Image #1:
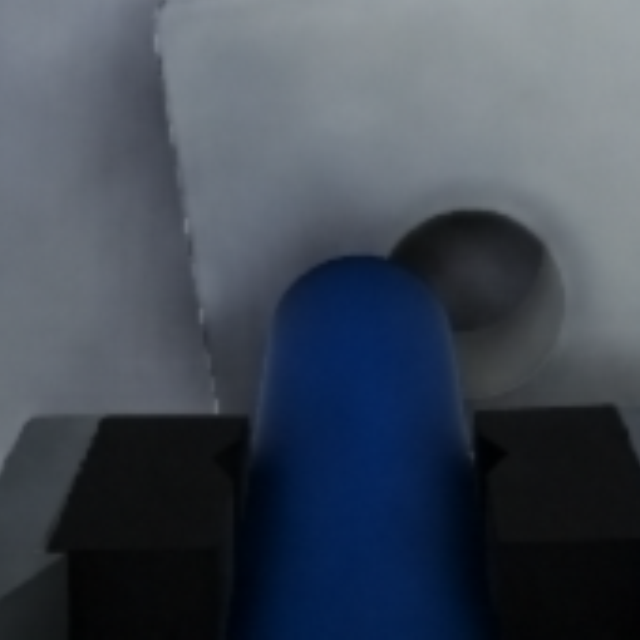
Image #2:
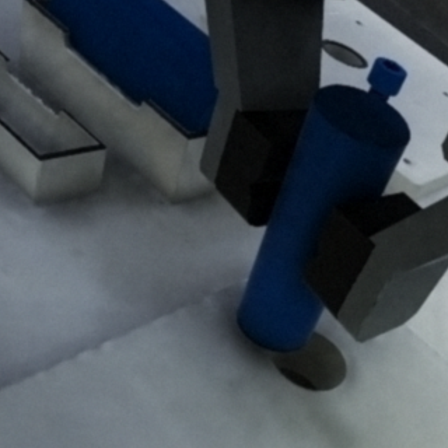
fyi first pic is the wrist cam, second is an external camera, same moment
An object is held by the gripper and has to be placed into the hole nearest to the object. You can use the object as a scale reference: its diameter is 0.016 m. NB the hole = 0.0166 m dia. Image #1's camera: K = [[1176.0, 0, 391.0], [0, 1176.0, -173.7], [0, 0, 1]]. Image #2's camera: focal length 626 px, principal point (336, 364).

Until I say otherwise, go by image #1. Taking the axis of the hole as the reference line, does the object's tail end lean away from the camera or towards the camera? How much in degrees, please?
away, 4°
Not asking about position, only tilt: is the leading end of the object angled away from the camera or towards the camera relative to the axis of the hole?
towards
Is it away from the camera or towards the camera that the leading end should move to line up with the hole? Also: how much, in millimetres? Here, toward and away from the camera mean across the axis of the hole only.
towards, 2 mm
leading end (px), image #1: (359, 340)
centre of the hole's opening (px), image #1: (470, 304)
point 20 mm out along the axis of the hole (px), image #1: (493, 422)
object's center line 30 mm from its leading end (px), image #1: (361, 589)
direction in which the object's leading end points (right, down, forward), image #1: [-0.03, -0.08, 1.00]
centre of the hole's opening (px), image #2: (309, 357)
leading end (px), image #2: (273, 323)
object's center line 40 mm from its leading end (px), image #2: (343, 160)
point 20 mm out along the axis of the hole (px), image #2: (348, 287)
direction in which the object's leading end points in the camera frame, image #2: [-0.35, 0.61, 0.71]
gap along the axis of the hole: 1 mm
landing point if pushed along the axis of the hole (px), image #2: (271, 327)
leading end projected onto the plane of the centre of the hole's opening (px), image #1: (360, 333)
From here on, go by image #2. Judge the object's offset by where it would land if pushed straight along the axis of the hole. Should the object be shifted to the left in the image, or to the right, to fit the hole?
It should be shifted to the right.
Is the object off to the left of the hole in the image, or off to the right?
It's off to the left.
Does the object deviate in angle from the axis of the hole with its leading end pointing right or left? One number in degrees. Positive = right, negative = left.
1
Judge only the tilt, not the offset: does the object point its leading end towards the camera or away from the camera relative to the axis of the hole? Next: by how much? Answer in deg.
away, 4°
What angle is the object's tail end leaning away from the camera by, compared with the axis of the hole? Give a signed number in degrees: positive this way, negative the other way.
-4
